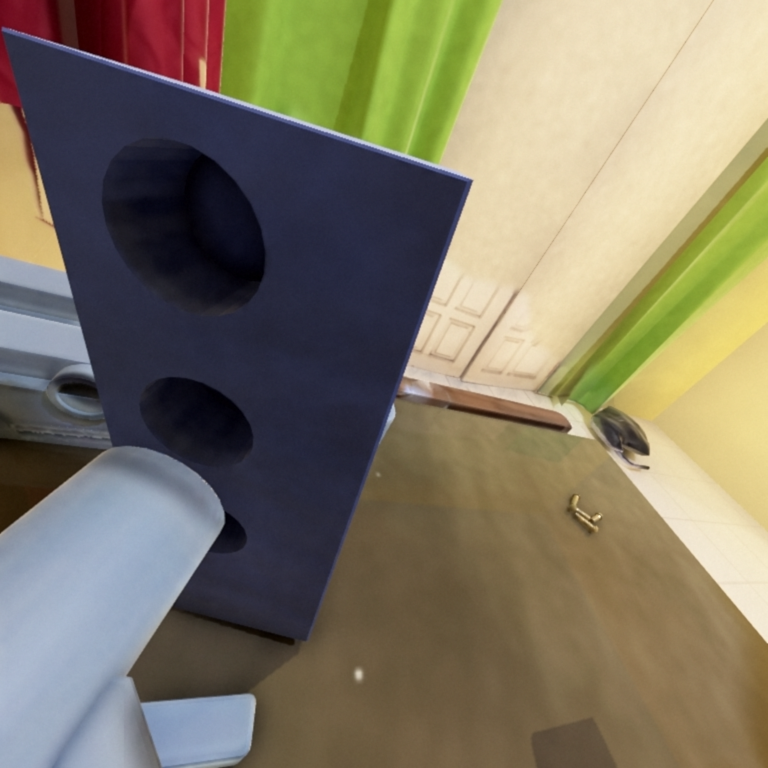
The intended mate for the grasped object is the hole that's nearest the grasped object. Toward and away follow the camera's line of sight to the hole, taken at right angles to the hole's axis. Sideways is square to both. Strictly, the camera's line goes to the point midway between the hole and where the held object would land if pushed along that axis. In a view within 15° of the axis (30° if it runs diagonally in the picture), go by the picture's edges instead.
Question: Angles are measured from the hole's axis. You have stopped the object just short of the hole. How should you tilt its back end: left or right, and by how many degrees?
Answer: Right, 3°
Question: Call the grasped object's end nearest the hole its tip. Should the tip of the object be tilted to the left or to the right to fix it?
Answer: The tip should be tilted to the left.
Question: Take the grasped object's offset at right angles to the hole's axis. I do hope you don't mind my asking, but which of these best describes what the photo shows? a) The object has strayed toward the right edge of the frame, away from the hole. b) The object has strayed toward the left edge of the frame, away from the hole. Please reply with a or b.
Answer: a
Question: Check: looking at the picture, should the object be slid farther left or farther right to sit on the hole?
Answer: Farther left
